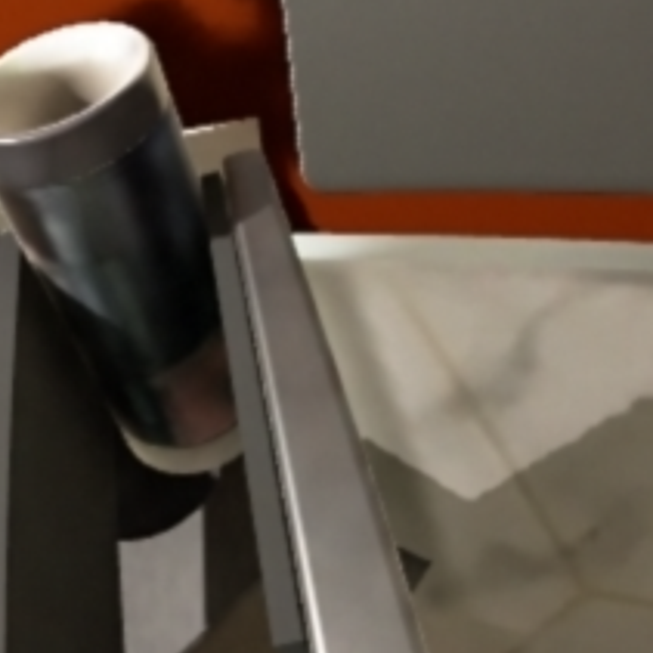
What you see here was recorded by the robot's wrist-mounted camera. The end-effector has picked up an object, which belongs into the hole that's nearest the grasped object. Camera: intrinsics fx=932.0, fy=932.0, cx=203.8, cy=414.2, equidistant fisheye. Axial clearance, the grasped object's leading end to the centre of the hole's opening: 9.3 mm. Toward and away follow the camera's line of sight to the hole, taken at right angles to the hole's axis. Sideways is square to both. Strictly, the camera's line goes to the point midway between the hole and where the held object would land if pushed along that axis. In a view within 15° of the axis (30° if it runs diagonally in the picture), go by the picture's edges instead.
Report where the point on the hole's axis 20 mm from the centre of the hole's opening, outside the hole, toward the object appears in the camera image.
(90, 377)

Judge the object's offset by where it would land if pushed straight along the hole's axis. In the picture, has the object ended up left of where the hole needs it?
No

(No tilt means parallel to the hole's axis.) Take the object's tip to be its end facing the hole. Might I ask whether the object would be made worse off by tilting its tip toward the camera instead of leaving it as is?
No

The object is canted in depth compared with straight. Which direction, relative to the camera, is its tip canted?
Away from the camera

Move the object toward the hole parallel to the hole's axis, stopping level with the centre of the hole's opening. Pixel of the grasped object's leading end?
(215, 454)

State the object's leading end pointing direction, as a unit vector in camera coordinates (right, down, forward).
[0.25, 0.59, 0.77]

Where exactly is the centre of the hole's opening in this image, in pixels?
(140, 469)

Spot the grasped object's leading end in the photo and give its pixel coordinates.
(197, 412)

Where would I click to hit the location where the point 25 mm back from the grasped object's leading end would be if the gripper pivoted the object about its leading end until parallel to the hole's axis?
(138, 272)

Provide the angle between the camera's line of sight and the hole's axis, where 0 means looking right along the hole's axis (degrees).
40
